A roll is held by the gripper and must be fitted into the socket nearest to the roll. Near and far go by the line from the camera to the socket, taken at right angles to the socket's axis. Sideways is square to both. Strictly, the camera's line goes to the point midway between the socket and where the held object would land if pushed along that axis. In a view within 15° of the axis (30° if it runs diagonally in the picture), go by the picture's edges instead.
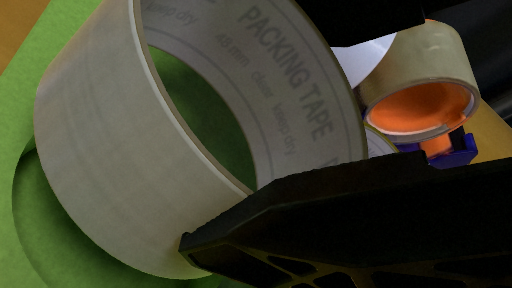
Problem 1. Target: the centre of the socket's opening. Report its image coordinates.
(139, 203)
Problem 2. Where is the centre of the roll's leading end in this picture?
(166, 147)
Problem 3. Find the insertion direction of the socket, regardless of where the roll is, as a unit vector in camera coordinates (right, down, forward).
[-0.62, 0.44, 0.65]
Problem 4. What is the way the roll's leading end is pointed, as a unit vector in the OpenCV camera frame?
[-0.69, 0.43, 0.58]
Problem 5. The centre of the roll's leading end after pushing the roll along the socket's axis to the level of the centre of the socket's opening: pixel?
(122, 186)
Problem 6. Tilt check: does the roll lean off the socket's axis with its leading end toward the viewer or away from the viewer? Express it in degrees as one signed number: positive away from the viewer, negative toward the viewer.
-4
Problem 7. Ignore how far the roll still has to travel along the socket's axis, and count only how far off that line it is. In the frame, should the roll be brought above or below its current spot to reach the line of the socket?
Below
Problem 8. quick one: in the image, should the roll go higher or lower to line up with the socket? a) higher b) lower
b
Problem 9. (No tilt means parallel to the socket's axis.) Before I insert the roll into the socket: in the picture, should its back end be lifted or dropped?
Lifted
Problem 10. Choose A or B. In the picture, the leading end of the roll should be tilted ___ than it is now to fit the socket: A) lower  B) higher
A
